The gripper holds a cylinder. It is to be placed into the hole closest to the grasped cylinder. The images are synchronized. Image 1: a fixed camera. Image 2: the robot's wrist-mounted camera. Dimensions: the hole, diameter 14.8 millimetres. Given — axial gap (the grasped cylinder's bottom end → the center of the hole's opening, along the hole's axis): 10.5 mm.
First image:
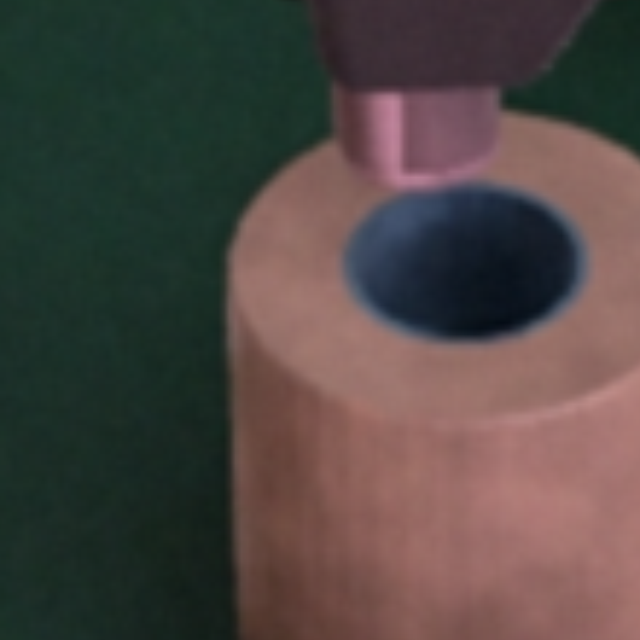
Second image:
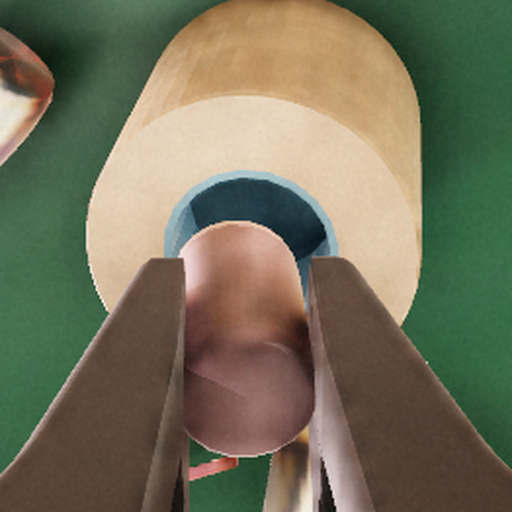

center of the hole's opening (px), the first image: (465, 262)
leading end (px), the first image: (420, 155)
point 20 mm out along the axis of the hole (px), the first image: (462, 32)
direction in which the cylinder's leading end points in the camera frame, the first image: [0.06, 0.82, 0.57]
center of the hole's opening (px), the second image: (250, 251)
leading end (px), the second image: (234, 273)
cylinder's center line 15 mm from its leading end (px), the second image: (243, 368)
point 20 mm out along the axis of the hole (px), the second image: (223, 364)
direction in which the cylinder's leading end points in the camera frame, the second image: [-0.03, -0.27, 0.96]
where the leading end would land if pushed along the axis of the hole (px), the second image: (248, 220)
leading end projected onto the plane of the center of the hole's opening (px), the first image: (422, 276)
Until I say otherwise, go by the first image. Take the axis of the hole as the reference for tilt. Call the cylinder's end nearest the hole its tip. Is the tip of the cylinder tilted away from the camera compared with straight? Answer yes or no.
no
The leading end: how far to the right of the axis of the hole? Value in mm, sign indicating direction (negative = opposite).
-2.9
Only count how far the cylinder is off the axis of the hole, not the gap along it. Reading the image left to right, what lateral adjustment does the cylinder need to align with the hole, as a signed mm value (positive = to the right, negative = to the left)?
+2.9 mm
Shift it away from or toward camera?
Away
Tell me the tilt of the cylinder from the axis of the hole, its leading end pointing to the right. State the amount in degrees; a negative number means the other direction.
3
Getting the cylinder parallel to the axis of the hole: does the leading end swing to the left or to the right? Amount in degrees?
left, 3°
